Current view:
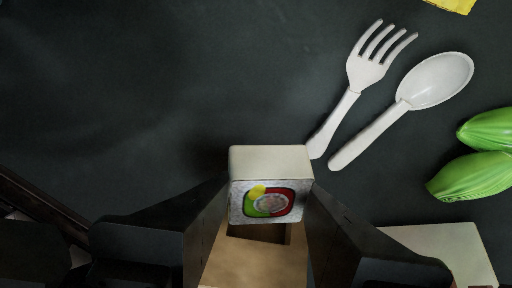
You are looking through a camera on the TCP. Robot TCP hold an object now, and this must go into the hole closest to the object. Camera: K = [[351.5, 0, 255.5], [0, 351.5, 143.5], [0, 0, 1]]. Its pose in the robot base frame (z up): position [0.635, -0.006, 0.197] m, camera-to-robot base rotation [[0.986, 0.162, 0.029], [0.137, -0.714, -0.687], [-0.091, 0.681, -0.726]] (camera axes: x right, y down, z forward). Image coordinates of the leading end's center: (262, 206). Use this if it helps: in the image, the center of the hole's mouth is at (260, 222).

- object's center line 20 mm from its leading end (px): (266, 183)
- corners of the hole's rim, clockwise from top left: (231, 199), (292, 209), (290, 246), (225, 236)
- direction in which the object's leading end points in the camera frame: [-0.07, 0.69, 0.72]
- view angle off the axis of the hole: 19 degrees
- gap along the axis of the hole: 32 mm
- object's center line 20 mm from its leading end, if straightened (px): (267, 191)
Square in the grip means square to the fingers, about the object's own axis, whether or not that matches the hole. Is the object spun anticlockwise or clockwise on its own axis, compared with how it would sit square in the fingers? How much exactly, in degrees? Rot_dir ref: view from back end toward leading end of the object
10 degrees anticlockwise
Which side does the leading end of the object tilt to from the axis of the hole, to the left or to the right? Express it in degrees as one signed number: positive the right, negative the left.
6
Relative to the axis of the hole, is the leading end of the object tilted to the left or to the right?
right
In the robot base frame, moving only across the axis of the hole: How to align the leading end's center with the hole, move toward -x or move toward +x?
+x
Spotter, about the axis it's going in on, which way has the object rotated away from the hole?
Counterclockwise
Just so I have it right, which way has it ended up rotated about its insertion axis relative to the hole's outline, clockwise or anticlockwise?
Anticlockwise
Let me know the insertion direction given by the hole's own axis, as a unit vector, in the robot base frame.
[0.00, -0.96, -0.27]
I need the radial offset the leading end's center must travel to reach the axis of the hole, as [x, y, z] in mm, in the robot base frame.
[2.2, 0.6, -2.1]
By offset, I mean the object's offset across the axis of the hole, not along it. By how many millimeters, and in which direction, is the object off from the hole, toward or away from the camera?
3 mm toward the camera
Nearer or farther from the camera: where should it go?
farther
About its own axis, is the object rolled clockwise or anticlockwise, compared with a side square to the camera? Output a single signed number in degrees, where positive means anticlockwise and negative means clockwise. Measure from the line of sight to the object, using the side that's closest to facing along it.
13
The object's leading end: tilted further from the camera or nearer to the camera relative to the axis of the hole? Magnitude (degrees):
12 degrees nearer
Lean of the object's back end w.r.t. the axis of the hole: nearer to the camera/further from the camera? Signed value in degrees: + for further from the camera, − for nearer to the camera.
12
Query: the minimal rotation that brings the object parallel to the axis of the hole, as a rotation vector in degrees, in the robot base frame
[13, 1, -3]
